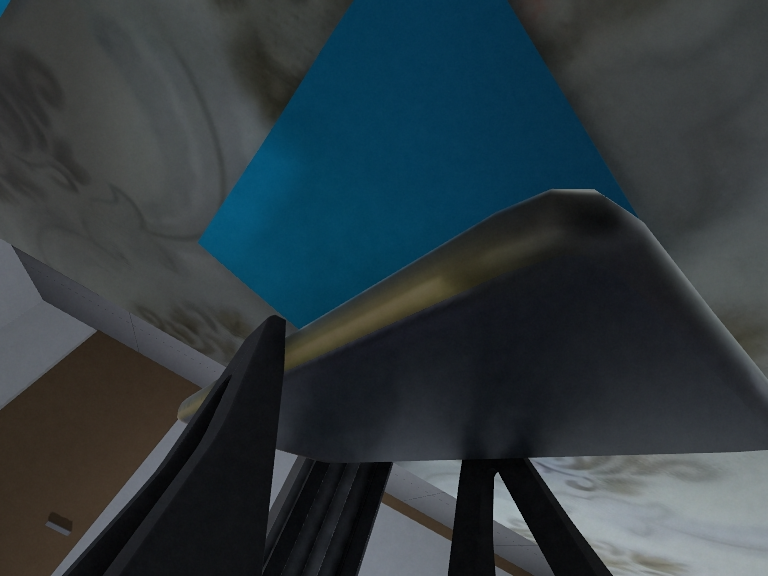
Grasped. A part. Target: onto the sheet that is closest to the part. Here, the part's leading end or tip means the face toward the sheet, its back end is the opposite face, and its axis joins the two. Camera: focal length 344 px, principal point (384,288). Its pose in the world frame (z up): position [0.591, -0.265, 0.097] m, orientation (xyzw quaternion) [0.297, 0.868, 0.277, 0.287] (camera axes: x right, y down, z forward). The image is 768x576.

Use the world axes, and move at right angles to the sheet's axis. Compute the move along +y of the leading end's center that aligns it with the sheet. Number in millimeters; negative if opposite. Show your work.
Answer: Move right ≈ -24.4 mm, along [-0.45, 0.90, 0.00]
Move farther from the camera ≈ -14.7 mm, along [0.90, 0.45, 0.00]
y: -24.4 × 0.9 + -14.7 × 0.45 = -28.6 mm
Answer: -28.6
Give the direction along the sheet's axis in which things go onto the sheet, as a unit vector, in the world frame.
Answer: [0.00, 0.00, -1.00]
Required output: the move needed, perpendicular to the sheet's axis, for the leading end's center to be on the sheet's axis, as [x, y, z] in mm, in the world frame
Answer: [-2.3, -28.4, 0.0]
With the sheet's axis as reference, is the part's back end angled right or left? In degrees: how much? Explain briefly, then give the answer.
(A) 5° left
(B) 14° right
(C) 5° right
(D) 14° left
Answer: Leading end at (378,400)
10 mm back along its center line: (373,434)
If it were straight, that would be at (367,430)
The difference has a component of 8.0 px right
At about 3.37 px/mm, that's 8.0 / 3.37 = 2.4 mm
Its back end leans asin(2.4 / 10) = 14° that way, so its leading end points left
Answer: B
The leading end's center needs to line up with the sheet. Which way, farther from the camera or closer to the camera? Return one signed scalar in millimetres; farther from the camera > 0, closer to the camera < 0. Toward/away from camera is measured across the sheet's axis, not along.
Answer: -14.7
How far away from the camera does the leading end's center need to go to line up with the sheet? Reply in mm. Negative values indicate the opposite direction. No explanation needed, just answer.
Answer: -14.7
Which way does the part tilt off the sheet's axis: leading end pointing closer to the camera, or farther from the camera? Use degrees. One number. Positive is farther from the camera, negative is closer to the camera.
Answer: -7
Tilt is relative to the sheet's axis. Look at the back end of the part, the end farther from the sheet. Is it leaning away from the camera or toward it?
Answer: Away
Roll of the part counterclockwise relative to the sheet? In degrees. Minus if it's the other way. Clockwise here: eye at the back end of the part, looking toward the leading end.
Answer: 1
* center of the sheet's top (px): (371,253)
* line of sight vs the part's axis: 73°
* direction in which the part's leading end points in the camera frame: [0.14, -0.80, 0.58]
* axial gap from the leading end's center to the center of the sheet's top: 44.1 mm
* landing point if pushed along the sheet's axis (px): (416,305)
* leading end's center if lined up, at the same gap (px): (316,343)
